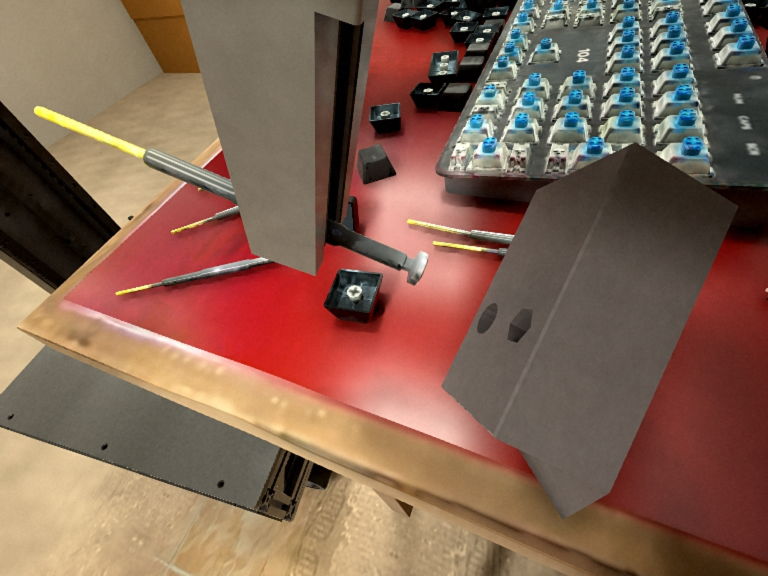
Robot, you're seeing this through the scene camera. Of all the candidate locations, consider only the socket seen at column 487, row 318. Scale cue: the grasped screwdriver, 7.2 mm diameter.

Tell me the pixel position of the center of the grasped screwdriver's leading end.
x=422, y=270
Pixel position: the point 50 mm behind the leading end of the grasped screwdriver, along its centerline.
x=188, y=173
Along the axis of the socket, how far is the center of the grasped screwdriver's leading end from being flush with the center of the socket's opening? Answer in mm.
19 mm
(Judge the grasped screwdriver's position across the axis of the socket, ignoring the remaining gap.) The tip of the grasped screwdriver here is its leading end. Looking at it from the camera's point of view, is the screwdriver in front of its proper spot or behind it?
front
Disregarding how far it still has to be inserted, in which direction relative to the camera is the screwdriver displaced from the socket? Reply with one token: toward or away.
toward
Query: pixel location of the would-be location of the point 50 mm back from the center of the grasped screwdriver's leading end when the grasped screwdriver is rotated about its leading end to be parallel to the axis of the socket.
x=192, y=148
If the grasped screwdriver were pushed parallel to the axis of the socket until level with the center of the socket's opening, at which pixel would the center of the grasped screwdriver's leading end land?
x=502, y=312
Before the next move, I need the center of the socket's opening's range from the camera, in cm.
8.7 cm
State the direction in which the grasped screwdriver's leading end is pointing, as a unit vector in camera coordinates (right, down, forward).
[0.92, 0.38, 0.07]
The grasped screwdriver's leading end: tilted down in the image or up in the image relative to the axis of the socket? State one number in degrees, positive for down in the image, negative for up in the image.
-5.1
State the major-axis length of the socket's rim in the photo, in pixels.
35 px
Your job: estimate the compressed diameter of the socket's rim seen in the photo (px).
14 px
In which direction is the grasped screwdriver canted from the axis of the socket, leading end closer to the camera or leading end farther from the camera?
Closer
